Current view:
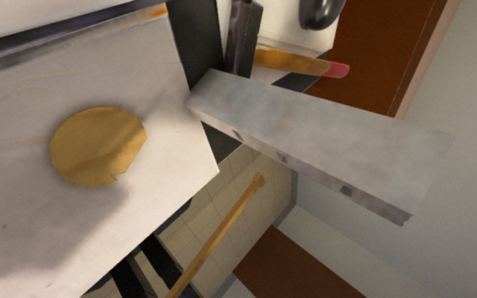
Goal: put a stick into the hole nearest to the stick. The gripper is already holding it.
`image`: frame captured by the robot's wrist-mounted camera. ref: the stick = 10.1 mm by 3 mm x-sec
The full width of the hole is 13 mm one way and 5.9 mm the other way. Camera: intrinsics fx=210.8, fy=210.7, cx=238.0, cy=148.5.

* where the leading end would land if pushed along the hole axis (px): (277, 154)

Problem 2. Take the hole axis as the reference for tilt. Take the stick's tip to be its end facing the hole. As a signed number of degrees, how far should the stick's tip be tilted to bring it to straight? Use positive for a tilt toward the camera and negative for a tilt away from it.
+4°

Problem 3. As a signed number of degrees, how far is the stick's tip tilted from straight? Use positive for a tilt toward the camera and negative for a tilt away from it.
-4°
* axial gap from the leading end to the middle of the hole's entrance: 15.4 mm
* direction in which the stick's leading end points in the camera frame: [0.61, -0.75, 0.24]
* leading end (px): (262, 176)
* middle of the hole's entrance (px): (282, 158)

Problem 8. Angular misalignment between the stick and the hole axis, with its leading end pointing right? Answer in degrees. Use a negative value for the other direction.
1
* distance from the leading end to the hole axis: 3.3 mm
